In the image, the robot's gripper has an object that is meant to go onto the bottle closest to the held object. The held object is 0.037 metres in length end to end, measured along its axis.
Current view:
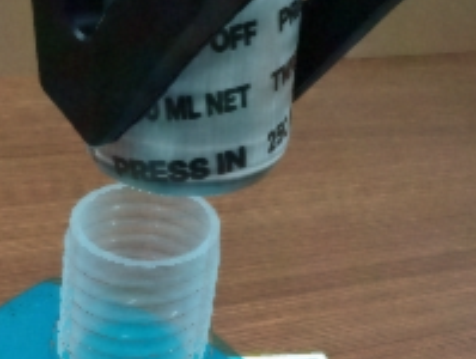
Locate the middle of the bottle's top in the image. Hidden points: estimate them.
x=146, y=220

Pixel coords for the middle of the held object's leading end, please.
x=184, y=151

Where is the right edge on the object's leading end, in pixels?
x=281, y=157

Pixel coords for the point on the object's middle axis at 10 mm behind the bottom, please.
x=188, y=93

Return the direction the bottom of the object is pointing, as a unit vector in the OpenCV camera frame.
[-0.12, 0.94, 0.31]

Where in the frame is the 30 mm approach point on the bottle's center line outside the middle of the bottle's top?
x=165, y=48

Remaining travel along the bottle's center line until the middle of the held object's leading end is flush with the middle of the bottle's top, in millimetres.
10.5 mm

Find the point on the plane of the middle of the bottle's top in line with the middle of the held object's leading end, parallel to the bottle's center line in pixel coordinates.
x=177, y=206

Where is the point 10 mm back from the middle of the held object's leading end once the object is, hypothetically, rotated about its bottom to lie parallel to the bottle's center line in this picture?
x=190, y=95

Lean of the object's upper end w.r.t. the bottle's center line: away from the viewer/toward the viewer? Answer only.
away

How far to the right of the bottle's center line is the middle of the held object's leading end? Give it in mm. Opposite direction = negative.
4.6

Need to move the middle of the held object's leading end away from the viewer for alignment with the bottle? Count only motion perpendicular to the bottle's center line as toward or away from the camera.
no
